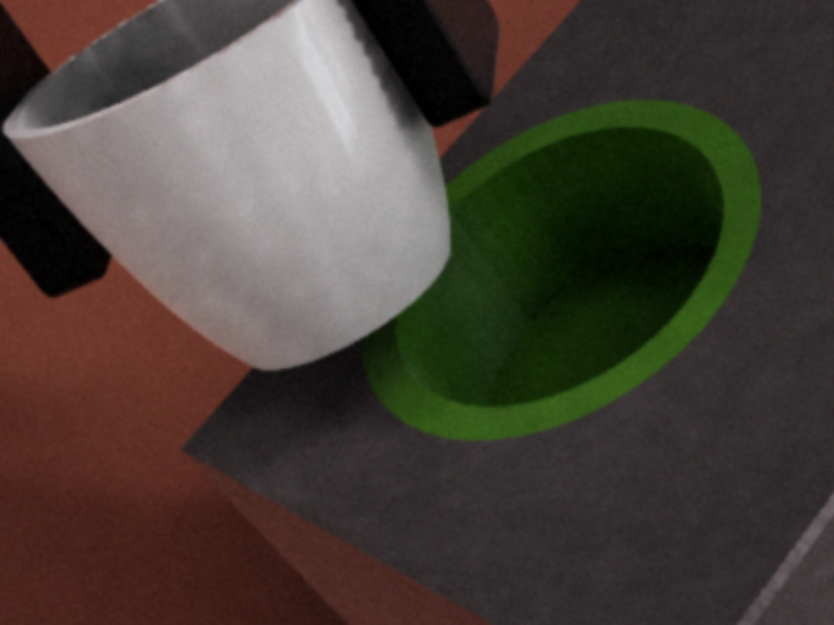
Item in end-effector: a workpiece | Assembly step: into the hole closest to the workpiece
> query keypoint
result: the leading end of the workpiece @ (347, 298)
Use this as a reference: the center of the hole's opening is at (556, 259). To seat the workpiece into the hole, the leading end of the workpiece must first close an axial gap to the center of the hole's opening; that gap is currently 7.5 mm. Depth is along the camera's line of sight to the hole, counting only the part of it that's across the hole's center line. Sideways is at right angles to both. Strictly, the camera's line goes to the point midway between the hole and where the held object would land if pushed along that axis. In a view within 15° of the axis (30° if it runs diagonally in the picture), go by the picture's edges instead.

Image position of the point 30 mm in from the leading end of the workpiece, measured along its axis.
(211, 75)
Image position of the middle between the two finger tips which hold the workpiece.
(279, 163)
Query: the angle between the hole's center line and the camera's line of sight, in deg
52°
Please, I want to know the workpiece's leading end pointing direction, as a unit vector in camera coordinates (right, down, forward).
[0.43, 0.82, 0.37]
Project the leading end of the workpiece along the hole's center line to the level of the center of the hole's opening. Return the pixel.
(380, 339)
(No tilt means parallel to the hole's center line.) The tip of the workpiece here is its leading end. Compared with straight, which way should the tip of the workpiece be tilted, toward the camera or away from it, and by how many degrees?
Away from the camera, 16°
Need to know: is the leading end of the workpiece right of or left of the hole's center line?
left
